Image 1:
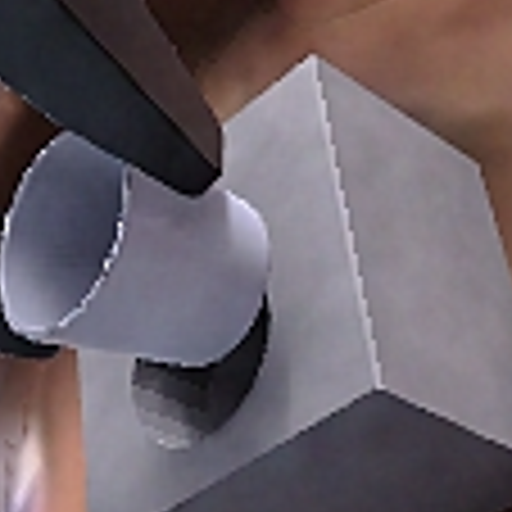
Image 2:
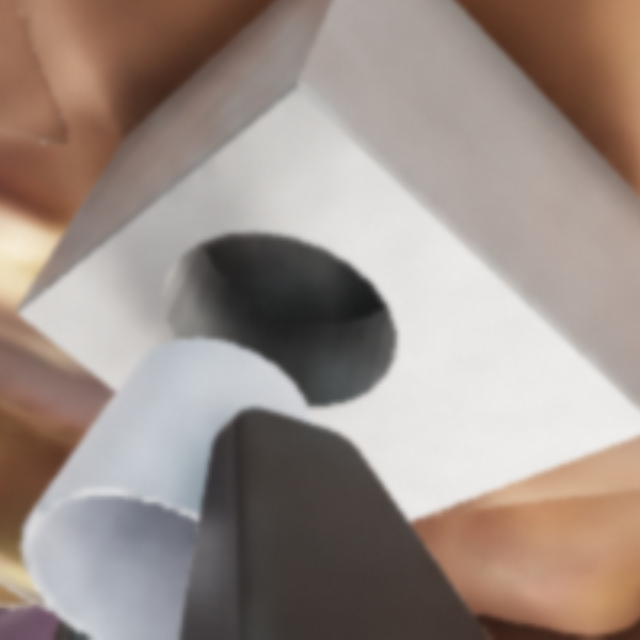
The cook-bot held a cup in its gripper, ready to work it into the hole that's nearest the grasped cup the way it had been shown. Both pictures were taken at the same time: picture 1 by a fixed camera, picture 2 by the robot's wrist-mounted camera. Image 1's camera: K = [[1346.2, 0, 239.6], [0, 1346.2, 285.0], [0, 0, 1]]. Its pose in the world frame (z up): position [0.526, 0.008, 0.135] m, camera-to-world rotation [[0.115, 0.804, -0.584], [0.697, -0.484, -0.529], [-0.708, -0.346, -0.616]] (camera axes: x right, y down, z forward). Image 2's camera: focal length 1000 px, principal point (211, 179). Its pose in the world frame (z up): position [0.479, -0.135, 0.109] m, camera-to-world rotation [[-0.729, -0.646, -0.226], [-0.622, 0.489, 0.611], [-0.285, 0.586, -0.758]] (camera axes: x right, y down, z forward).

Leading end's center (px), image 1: (213, 282)
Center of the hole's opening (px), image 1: (198, 349)
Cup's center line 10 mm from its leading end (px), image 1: (137, 256)
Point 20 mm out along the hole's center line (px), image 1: (52, 286)
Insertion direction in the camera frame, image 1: [0.71, 0.35, 0.62]
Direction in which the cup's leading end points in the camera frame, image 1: [0.74, 0.26, 0.61]
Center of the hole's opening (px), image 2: (276, 325)
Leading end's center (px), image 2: (219, 412)
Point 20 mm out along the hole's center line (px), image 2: (215, 507)
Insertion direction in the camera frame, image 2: [0.28, -0.59, 0.76]
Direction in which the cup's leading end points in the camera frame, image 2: [0.29, -0.51, 0.81]
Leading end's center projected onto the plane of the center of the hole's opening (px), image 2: (234, 371)
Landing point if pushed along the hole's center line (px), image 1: (248, 299)
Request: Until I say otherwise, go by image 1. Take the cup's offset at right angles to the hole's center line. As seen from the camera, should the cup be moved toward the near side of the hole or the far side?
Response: far
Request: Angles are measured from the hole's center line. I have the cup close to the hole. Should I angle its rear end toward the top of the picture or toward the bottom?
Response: Top
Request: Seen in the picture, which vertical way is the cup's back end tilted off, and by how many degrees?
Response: Down, 5°
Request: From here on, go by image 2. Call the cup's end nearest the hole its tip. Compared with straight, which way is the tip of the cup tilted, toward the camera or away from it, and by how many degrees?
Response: Away from the camera, 5°
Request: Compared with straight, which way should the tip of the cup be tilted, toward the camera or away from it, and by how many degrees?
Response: Toward the camera, 5°
